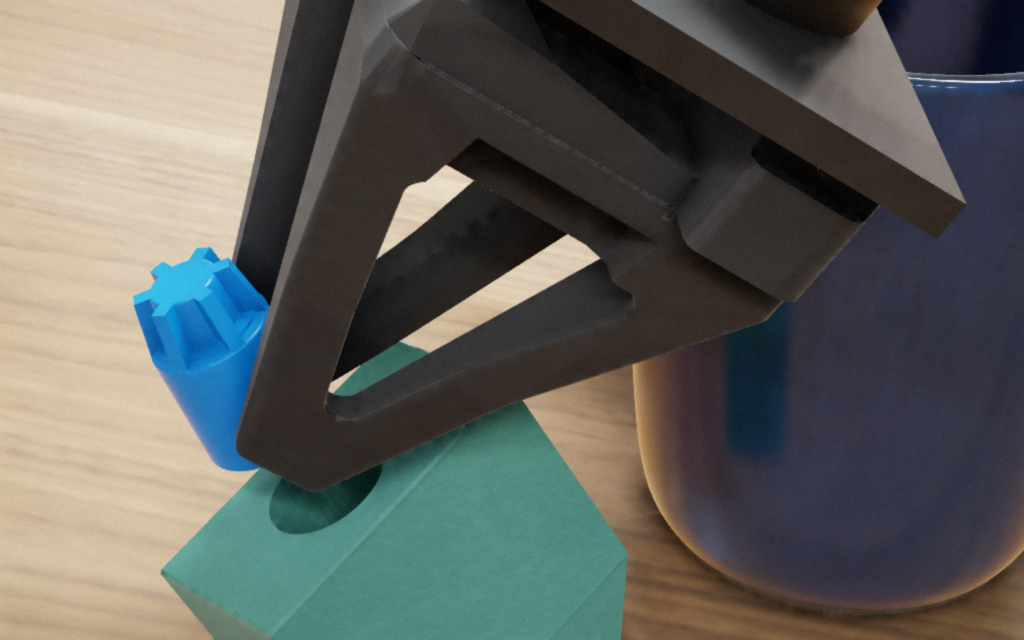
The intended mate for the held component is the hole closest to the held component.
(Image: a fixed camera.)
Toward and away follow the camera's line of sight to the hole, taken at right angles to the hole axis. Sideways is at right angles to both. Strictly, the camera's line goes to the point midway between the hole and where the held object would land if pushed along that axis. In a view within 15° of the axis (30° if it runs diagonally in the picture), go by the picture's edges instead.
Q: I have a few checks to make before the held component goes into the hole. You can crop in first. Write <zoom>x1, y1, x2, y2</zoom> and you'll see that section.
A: <zoom>0, 180, 460, 640</zoom>
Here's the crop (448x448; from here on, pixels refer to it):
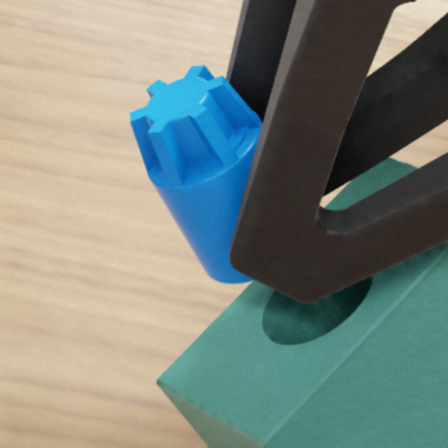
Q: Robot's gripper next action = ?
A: Tilt the held component's rear end 7° left, pivoting on its leading end. Move the held component 2.3 mm right and 1.3 mm toward the camera. Then push it straight in.
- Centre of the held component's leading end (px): (258, 243)
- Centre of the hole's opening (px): (317, 296)
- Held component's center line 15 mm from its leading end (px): (216, 169)
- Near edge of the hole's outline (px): (339, 324)
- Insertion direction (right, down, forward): [0.47, 0.69, 0.54]
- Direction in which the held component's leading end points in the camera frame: [0.37, 0.75, 0.55]
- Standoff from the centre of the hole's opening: 12.9 mm
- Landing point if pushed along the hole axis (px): (302, 301)
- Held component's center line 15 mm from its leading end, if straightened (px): (205, 174)
